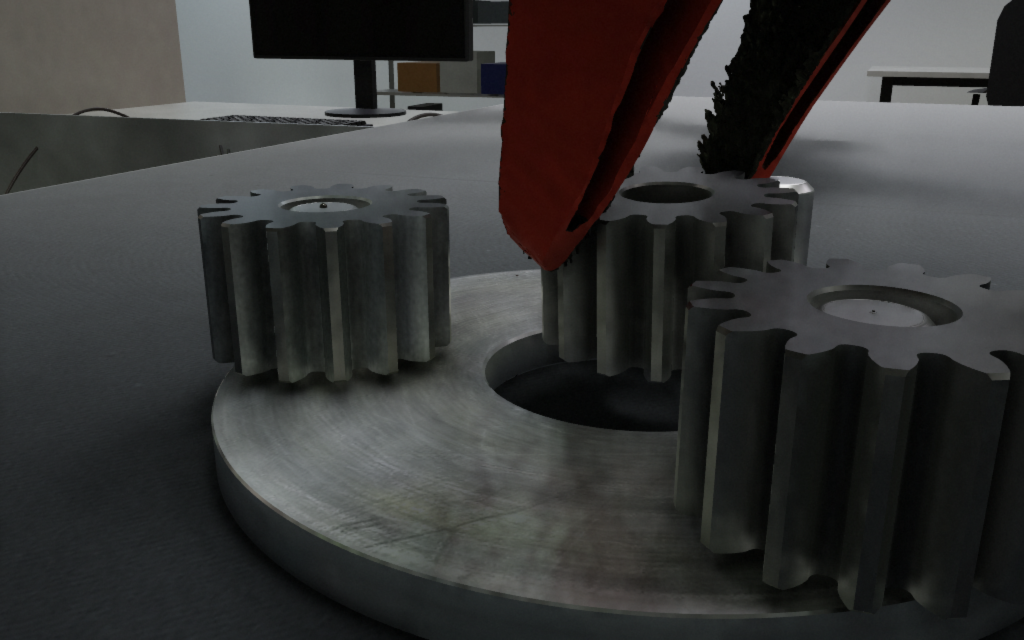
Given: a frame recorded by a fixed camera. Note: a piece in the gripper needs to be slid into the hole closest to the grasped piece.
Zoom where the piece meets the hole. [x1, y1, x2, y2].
[420, 80, 980, 640]
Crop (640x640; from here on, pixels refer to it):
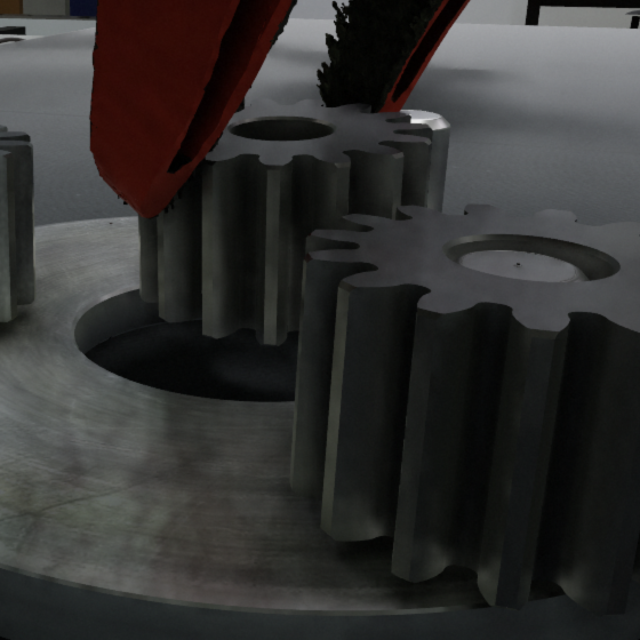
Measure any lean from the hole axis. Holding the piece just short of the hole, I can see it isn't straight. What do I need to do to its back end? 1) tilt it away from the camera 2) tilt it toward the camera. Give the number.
1
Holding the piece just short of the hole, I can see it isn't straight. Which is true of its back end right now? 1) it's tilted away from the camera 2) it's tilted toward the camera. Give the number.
2
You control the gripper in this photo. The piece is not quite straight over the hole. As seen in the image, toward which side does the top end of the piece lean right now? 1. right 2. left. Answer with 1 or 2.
2
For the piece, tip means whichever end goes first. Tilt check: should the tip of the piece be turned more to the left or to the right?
left
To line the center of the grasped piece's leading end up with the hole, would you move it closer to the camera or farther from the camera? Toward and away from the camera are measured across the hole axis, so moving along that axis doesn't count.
Closer
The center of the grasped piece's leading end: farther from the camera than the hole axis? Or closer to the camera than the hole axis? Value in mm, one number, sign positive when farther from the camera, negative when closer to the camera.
7
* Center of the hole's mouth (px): (243, 329)
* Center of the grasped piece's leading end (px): (277, 289)
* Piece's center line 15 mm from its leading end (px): (279, 195)
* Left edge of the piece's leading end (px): (140, 285)
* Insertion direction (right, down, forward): [0.00, 0.95, 0.31]
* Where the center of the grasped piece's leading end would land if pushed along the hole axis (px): (276, 314)
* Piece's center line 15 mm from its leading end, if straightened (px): (282, 194)
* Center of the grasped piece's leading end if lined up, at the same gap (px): (244, 302)
